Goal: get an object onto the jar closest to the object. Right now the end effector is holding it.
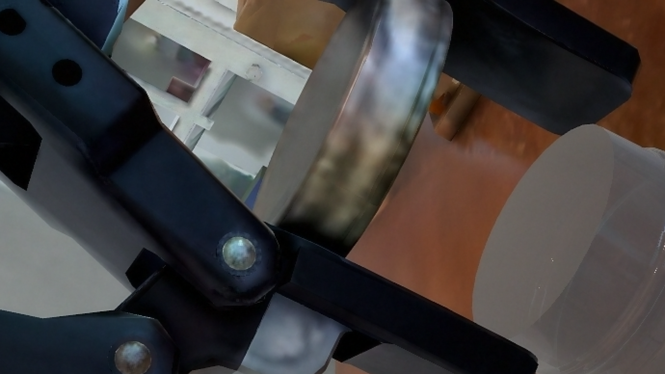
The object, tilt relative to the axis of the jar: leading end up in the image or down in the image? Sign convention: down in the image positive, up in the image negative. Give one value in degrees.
-1
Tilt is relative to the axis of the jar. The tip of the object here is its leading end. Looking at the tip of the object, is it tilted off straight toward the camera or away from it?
Toward
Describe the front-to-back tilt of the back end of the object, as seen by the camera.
Leaning away from the camera
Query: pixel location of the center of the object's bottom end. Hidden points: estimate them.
(376, 143)
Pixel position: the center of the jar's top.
(537, 231)
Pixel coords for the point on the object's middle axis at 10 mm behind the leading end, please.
(315, 113)
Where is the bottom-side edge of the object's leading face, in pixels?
(307, 282)
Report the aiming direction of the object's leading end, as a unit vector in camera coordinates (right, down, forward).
[0.89, 0.42, 0.20]
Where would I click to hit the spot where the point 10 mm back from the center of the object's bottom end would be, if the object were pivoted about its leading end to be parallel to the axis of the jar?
(317, 112)
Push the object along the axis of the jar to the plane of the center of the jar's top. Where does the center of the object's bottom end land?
(537, 228)
